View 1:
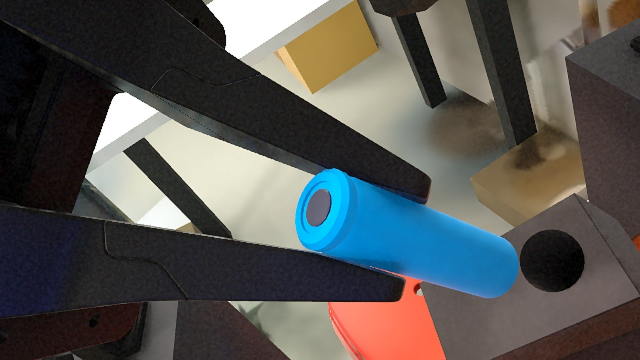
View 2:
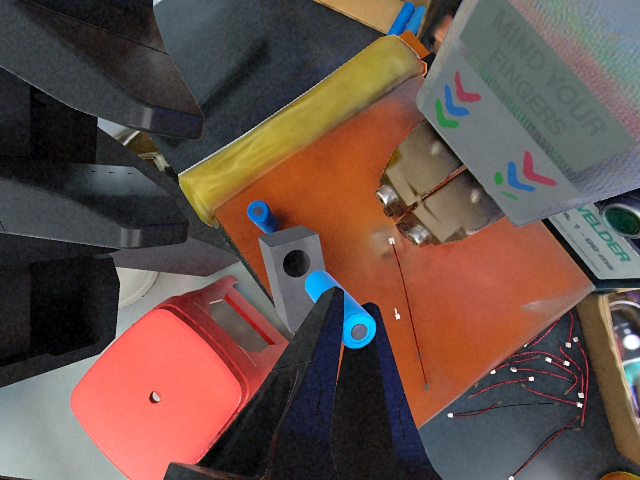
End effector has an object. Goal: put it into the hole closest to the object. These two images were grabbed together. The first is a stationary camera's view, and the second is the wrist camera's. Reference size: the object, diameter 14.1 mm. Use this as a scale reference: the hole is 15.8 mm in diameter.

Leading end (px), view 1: (491, 266)
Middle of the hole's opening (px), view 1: (550, 260)
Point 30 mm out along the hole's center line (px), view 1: (489, 237)
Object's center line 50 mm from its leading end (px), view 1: (316, 206)
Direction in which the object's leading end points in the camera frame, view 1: [0.78, 0.30, 0.54]
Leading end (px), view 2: (318, 283)
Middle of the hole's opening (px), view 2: (296, 263)
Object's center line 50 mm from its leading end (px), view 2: (359, 332)
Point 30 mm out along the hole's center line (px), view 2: (315, 279)
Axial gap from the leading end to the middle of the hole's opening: 2.25 cm
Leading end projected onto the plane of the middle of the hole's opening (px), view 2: (303, 271)
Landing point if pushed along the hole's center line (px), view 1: (536, 280)
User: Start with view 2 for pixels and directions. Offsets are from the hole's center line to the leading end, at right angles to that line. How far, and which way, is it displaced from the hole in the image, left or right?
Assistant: 4.0 mm right
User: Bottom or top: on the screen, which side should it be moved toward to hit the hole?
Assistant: top
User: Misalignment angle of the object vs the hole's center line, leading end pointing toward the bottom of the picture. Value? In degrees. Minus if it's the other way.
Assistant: -3.3
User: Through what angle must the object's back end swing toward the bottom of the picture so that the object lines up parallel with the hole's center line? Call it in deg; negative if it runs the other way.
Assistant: -3.3
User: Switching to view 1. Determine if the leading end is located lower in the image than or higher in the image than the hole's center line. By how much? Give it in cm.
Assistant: Lower, 0.61 cm
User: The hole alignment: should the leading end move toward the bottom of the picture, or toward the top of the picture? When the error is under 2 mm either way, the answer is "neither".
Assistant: Up
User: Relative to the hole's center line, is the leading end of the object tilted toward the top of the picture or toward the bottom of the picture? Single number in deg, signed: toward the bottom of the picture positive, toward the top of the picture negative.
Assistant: 1.0
